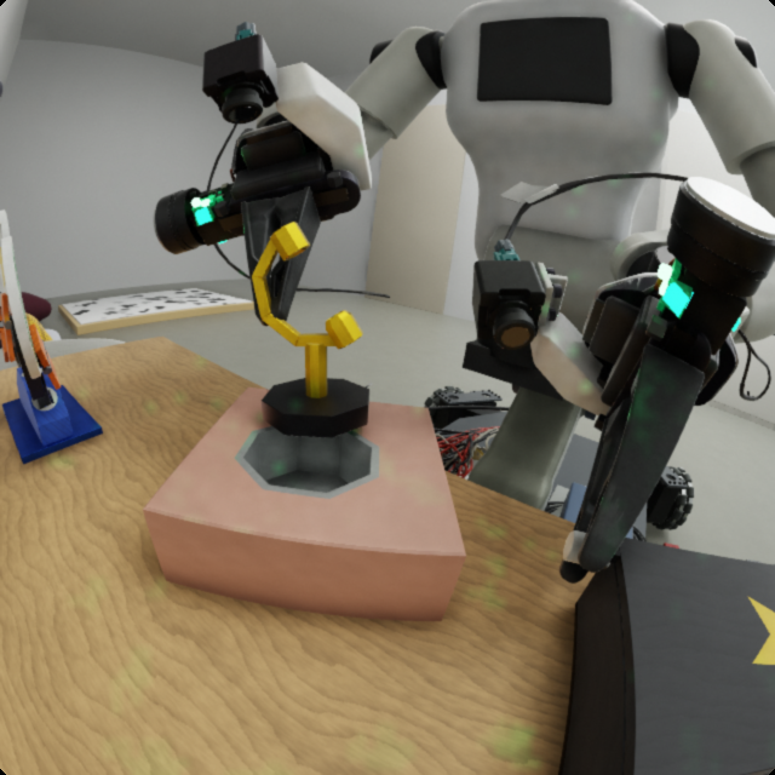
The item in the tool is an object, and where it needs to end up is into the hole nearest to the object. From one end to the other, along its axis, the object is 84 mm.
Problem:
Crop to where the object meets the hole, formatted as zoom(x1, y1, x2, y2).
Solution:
zoom(140, 170, 550, 580)
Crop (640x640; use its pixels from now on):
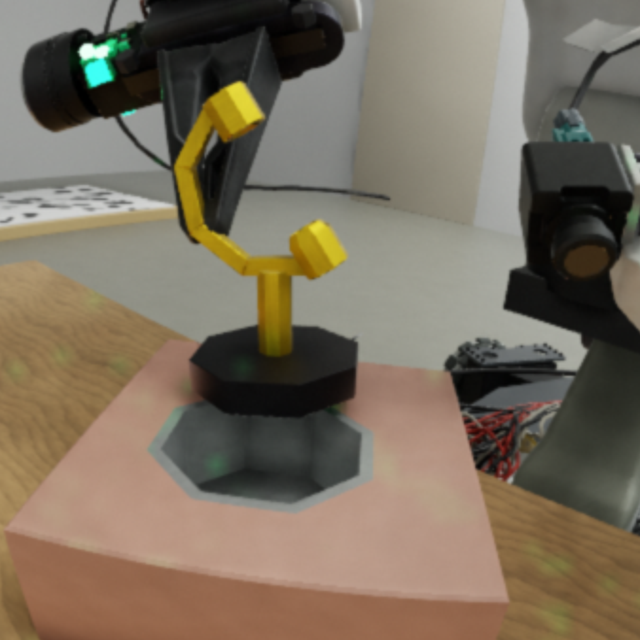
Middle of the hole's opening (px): (264, 441)
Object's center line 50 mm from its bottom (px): (274, 208)
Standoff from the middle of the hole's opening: 1.8 mm
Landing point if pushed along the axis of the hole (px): (276, 388)

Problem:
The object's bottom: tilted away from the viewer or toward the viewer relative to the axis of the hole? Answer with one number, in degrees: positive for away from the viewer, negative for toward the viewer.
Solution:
-1

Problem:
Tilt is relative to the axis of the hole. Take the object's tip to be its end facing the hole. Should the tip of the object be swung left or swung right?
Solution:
It should be swung left.

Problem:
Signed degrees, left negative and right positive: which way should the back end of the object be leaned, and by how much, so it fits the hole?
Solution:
+5°

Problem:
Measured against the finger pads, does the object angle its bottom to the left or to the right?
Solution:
Left

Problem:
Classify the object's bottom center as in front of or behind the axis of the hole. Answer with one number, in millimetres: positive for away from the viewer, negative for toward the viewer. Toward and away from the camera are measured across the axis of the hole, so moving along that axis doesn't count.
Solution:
30.5

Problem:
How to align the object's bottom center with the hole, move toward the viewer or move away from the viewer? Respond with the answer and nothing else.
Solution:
Toward
